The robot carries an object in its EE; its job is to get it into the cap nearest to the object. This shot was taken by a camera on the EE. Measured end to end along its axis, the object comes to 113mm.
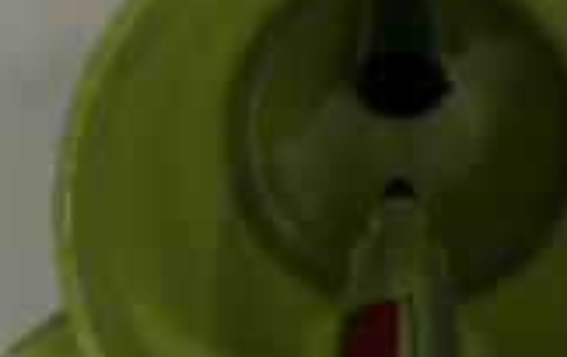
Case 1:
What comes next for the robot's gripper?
It's lined up and straight, so guide it straight in.
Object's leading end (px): x=398, y=183
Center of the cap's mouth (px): x=400, y=84
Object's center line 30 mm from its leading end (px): x=397, y=336
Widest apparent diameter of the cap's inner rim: 79 px
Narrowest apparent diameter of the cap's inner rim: 62 px
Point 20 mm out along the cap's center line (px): x=399, y=156
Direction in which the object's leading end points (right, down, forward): [0.02, -0.64, 0.77]
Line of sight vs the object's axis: 44.8 degrees
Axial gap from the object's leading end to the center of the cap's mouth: 25 mm
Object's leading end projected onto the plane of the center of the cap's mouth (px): x=399, y=92
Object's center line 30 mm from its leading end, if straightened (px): x=397, y=337
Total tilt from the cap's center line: 0.5 degrees
